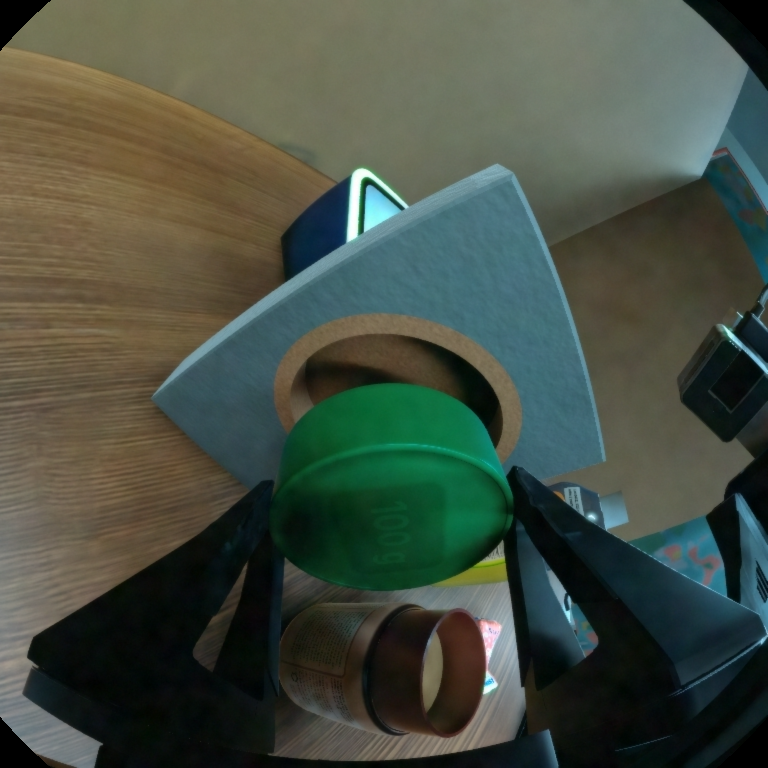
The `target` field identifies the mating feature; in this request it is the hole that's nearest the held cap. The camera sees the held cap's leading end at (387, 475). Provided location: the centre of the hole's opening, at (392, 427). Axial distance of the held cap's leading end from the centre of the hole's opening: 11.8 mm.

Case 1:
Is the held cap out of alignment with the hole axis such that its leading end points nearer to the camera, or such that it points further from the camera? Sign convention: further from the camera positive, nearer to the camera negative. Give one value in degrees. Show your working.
If it were straight, the held cap would be seen about 56° from end-on
It's seen about 45° from end-on
Its rear end leans 56 - 45 = 11° nearer to the camera, so its leading end points further from the camera
Final answer: +11
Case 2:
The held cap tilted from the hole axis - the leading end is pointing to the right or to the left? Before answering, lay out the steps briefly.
Leading end at (387, 475)
20 mm back along its center line: (392, 526)
If it were straight, that would be at (375, 532)
The difference has a component of 14.5 px to the right
At about 3.63 px/mm, that's 14.5 / 3.63 = 4.0 mm
Its rear end leans asin(4.0 / 20) = 12° that way, so its leading end points to the left
Final answer: Left
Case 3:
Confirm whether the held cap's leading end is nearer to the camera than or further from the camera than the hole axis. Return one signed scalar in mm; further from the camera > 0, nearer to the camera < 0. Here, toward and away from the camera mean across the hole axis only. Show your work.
Leading end at (387, 475), hole at (392, 427)
Gap along the axis ≈ 11.8 mm
Pushed straight in, it lands at (394, 447)
Its miss has a component of 19.4 px further from the camera
Scale that way ≈ 2.0 px/mm
Offset = 19.4 / 2.0 = 9.7 mm
Final answer: +9.7
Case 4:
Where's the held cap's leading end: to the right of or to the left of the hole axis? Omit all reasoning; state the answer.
Right
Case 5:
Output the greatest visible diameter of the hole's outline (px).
215 px
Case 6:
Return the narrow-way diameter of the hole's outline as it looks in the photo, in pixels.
150 px
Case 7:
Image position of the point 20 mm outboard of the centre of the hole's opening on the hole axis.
(381, 479)
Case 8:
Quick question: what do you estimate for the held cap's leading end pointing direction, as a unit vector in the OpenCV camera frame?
[-0.05, -0.50, 0.86]
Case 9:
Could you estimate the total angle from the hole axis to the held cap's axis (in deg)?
16°
